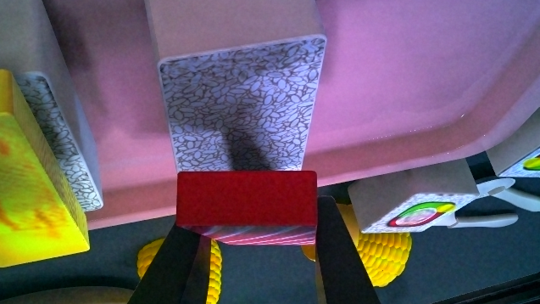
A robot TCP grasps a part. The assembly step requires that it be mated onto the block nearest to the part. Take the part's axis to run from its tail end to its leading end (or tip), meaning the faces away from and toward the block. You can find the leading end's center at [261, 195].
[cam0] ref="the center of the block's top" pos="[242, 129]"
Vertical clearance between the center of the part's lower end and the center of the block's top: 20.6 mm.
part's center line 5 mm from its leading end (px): [261, 217]
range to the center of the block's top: 16.2 cm
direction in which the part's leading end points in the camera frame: [0.01, -0.98, 0.18]
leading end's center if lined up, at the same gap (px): [260, 203]
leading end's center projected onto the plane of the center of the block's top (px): [243, 120]
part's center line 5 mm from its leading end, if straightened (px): [266, 215]
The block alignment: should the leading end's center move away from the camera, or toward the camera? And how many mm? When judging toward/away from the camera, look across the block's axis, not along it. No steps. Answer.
away, 5 mm
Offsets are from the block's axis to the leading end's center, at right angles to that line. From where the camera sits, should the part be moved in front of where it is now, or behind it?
behind
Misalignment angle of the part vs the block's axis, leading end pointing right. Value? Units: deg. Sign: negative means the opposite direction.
14
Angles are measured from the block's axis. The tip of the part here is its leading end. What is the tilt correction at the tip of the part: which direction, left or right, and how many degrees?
Left, 14°
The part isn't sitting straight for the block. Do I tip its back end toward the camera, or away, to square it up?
Toward
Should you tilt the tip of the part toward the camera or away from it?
away
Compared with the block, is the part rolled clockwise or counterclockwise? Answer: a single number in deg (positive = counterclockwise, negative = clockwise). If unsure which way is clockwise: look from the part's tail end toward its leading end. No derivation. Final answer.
8
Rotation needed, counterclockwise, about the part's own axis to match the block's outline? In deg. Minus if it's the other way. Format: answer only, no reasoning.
-8
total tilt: 21 deg
